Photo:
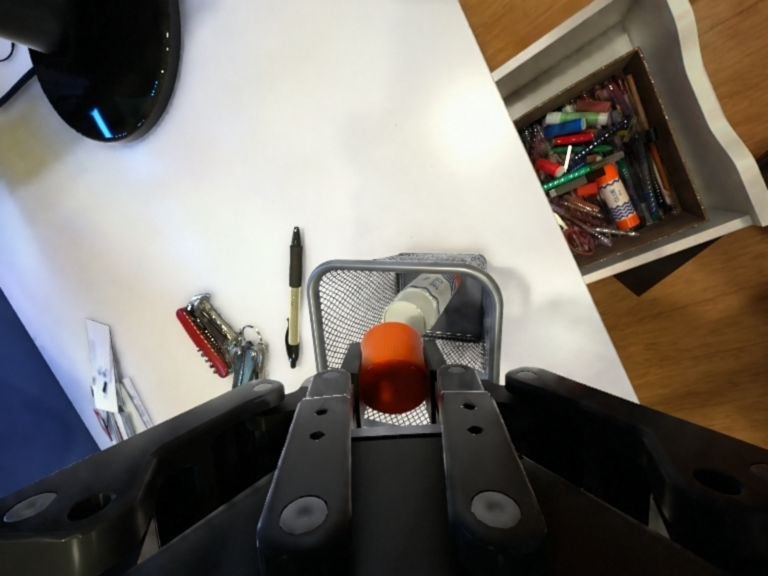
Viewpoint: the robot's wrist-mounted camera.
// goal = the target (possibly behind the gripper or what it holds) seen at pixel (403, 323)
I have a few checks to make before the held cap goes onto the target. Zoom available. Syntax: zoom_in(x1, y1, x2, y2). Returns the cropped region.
zoom_in(330, 300, 470, 440)
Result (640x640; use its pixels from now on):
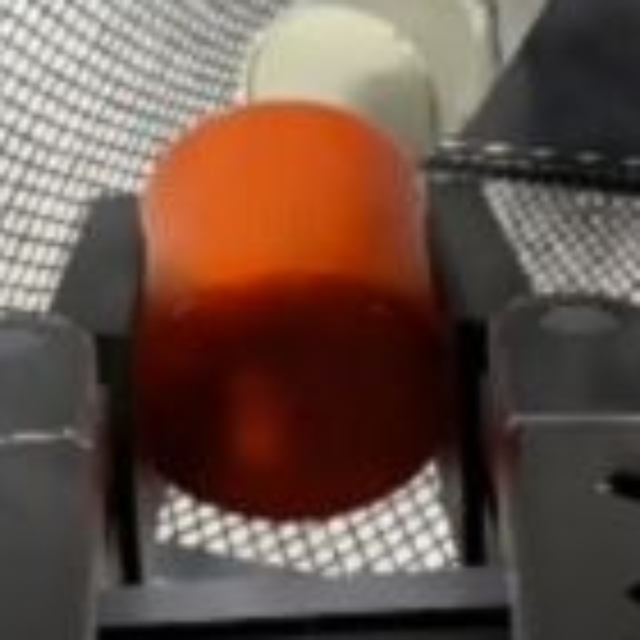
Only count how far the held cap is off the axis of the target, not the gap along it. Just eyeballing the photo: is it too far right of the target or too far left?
It's too far right.
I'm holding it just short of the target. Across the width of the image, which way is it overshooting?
To the right.
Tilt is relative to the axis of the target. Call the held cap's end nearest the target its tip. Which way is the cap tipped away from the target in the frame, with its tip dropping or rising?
rising
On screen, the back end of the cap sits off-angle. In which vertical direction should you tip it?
Up
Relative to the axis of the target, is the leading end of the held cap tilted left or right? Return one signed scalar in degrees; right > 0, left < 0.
-21.1
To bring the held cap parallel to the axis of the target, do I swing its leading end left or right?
right
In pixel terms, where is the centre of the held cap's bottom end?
[283, 221]
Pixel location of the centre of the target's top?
[336, 105]
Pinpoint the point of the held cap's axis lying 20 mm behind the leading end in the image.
[289, 370]
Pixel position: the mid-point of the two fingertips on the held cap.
[287, 282]
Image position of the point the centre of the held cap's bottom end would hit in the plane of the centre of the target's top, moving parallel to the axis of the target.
[375, 105]
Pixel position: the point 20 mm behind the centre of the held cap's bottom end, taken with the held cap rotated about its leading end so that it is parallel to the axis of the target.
[199, 327]
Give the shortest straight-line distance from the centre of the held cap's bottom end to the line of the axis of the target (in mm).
4.6 mm
